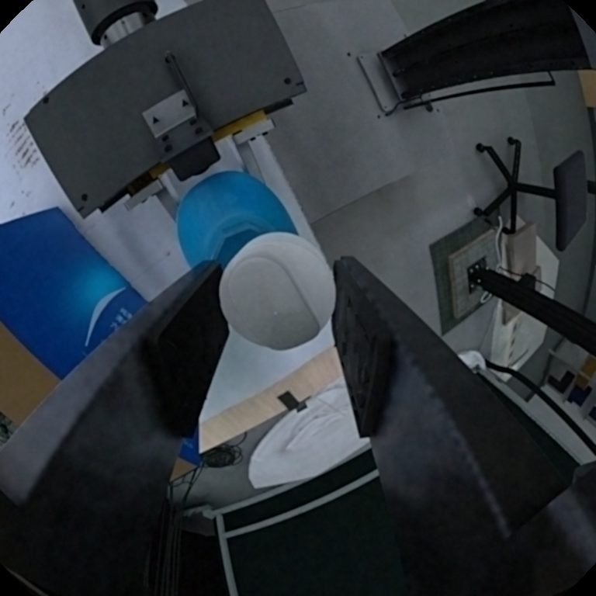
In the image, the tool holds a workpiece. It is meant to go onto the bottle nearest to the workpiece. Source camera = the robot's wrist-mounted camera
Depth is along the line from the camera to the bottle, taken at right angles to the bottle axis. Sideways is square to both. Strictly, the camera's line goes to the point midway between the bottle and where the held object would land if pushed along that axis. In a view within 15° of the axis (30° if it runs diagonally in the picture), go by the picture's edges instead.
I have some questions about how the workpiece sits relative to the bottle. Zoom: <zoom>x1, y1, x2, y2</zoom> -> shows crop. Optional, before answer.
<zoom>170, 160, 380, 370</zoom>
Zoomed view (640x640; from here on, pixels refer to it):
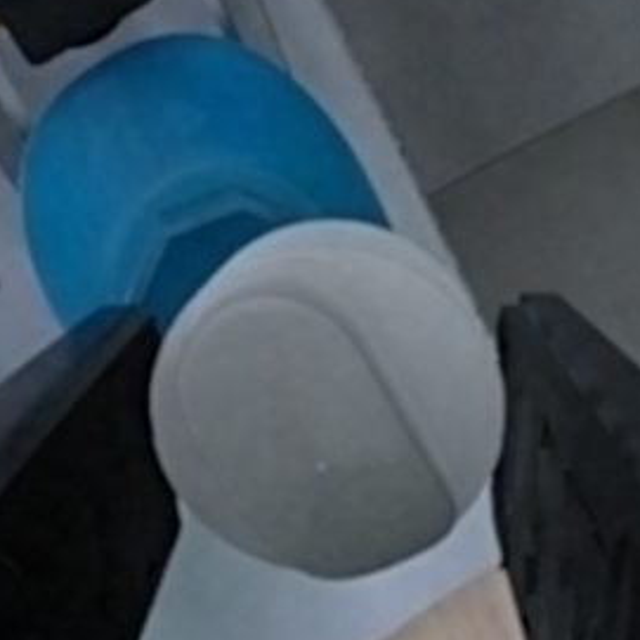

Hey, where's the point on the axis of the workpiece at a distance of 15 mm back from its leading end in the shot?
(326, 420)

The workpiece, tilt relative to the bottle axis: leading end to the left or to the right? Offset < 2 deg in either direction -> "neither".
right

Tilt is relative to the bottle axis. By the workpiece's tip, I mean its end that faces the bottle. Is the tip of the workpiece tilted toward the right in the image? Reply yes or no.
yes

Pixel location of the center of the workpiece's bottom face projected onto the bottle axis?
(252, 342)

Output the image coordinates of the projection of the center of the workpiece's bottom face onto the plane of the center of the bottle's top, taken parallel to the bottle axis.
(308, 329)

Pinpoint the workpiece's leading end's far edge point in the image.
(391, 486)

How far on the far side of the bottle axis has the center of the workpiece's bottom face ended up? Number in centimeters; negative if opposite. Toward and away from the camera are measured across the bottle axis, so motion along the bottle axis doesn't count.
+0.67

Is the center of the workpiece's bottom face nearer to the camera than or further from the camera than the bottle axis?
further

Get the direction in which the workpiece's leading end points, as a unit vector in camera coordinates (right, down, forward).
[-0.02, -0.39, 0.92]

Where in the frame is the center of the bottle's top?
(238, 308)

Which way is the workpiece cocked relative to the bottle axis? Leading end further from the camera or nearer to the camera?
further

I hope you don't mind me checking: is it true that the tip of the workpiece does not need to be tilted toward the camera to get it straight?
No

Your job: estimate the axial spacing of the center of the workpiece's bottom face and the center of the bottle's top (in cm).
1.35

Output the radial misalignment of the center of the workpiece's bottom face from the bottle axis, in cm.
0.91
